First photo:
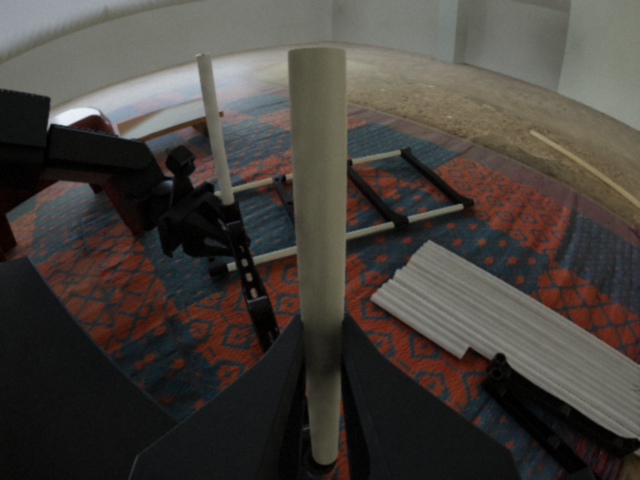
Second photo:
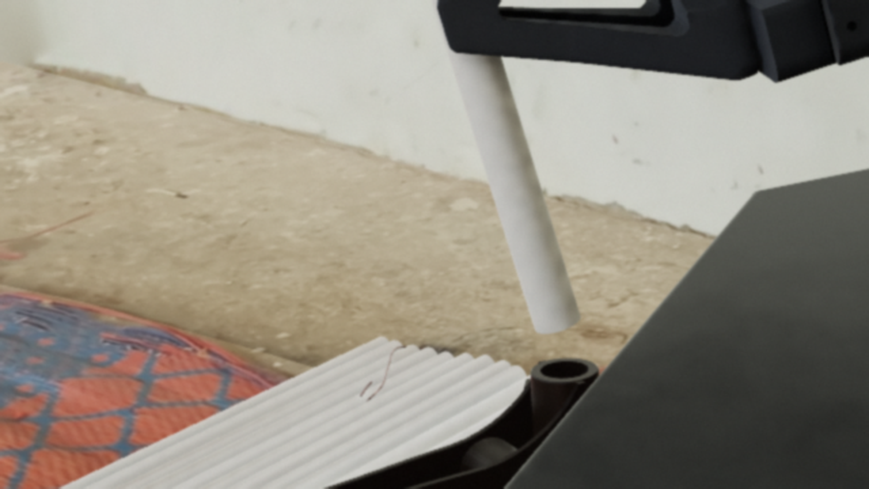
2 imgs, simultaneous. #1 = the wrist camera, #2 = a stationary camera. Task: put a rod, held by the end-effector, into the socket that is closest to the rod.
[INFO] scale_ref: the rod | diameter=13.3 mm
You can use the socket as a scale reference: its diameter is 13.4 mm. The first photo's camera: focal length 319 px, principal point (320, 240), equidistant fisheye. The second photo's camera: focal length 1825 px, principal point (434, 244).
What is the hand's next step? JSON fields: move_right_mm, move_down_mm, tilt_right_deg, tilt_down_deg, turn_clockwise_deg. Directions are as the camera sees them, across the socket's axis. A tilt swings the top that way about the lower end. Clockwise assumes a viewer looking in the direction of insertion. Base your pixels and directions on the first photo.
{"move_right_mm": -3.2, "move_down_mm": 0.6, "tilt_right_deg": 0, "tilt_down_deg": 13, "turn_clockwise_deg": 0}

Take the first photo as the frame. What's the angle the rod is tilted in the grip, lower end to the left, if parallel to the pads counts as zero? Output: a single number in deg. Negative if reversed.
-0.1

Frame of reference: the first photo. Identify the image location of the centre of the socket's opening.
(319, 459)

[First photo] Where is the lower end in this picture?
(324, 454)

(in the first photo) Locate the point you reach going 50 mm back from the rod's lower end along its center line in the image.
(324, 406)

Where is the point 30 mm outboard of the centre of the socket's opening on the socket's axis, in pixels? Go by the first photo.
(318, 448)

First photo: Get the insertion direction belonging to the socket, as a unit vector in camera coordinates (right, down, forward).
[0.02, 0.77, 0.64]

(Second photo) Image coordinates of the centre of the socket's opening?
(564, 370)

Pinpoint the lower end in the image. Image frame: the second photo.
(557, 323)

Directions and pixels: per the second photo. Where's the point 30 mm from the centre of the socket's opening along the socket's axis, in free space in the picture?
(558, 268)

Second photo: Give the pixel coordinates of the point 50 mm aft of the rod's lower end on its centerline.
(506, 158)

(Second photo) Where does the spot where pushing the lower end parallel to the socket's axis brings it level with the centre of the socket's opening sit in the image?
(560, 366)

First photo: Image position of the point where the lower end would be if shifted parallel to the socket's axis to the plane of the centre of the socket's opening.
(325, 458)

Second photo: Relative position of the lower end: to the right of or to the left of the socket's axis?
Left

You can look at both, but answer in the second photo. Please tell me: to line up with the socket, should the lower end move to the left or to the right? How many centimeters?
Right, 0.10 cm
